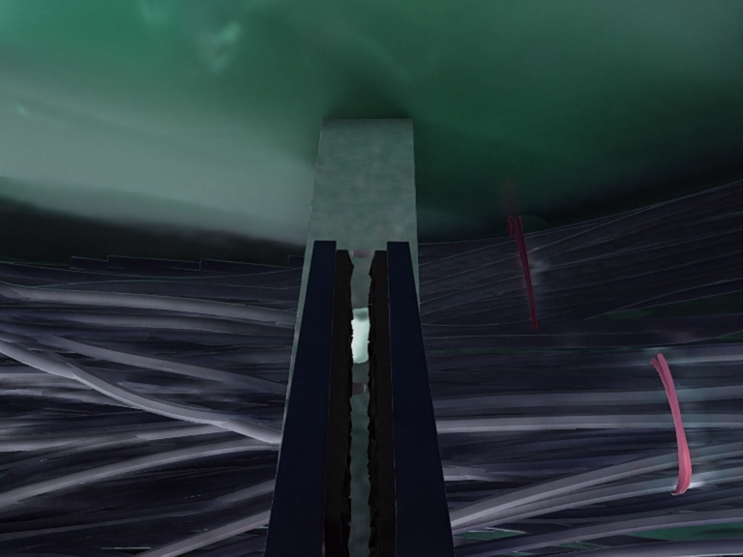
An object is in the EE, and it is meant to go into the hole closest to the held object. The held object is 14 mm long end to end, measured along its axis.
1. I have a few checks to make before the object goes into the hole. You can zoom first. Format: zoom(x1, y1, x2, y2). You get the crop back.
zoom(290, 280, 430, 420)
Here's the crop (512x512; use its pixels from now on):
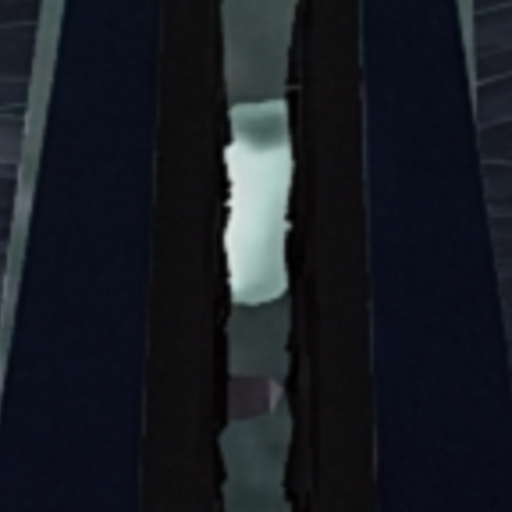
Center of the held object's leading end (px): [252, 303]
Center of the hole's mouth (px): [236, 398]
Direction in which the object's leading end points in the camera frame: [-0.04, 0.73, 0.68]
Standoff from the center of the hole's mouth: 8 mm
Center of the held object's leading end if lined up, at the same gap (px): [230, 302]
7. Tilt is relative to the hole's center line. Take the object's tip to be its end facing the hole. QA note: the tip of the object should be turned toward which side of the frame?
Right
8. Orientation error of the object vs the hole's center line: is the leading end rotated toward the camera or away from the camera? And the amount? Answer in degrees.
0 degrees
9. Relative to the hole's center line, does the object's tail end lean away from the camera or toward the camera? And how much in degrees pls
0 degrees
